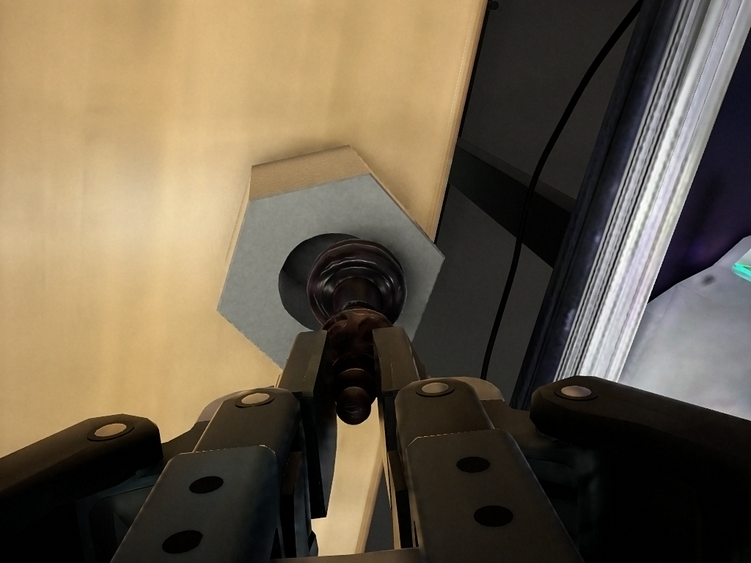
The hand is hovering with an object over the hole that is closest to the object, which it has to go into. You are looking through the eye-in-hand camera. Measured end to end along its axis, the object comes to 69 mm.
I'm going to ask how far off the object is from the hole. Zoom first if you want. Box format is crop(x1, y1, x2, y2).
crop(170, 160, 440, 430)
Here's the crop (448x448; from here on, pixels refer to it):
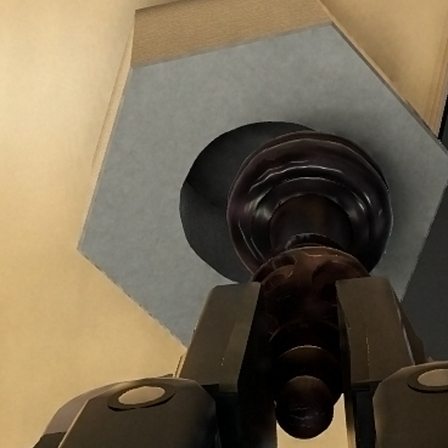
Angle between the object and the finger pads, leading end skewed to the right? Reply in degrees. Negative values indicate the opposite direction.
1
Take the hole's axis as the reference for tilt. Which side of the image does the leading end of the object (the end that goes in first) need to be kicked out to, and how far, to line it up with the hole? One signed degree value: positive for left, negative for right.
8°
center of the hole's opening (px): [269, 206]
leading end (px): [310, 204]
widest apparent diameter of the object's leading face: 161 px
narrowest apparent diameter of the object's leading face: 148 px
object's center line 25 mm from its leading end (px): [309, 264]
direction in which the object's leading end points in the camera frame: [-0.02, -0.37, 0.93]
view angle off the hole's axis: 21 degrees
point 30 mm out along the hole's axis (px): [288, 275]
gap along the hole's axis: 3 mm
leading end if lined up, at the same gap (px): [271, 212]
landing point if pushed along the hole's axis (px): [307, 197]
